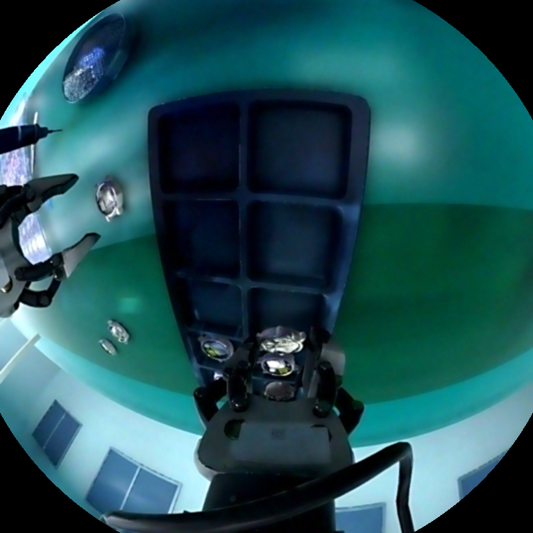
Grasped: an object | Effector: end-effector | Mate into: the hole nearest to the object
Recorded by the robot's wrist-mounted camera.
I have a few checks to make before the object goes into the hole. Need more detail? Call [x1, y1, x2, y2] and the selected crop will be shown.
[240, 250, 390, 400]
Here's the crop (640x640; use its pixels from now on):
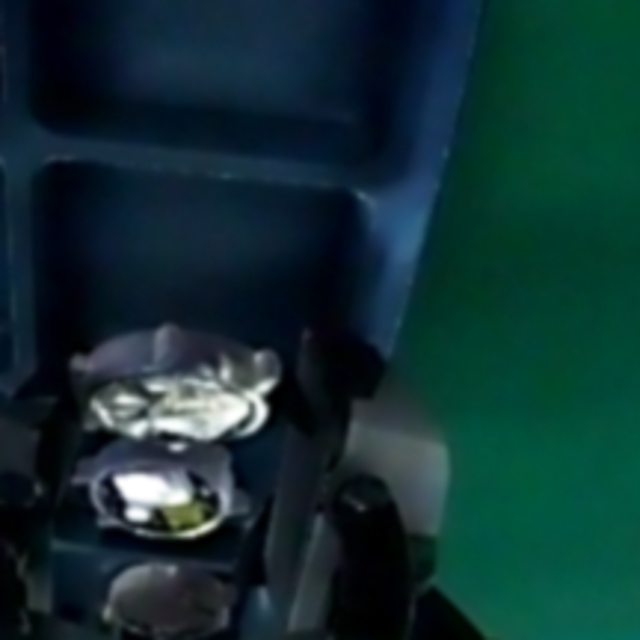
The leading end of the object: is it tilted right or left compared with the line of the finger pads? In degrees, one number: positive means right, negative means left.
0
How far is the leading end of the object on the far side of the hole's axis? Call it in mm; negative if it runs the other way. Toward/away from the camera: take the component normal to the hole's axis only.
10.8
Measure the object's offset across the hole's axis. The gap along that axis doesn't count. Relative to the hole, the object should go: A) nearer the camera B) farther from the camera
A
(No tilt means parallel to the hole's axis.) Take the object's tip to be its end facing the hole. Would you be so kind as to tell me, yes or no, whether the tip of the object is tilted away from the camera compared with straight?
No
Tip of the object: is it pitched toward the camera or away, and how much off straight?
Toward, 17°
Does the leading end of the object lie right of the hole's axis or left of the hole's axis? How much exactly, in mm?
Left, 0.6 mm
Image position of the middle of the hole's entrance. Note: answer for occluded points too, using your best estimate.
[189, 301]
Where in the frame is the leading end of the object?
[177, 368]
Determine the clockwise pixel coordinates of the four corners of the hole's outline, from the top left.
[32, 155], [376, 192], [318, 417], [38, 383]
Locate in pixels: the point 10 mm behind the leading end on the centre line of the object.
[174, 413]
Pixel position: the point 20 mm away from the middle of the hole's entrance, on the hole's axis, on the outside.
[179, 373]
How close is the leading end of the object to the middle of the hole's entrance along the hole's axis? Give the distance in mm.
8.6 mm
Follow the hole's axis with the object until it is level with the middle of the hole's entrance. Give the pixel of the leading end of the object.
[181, 339]
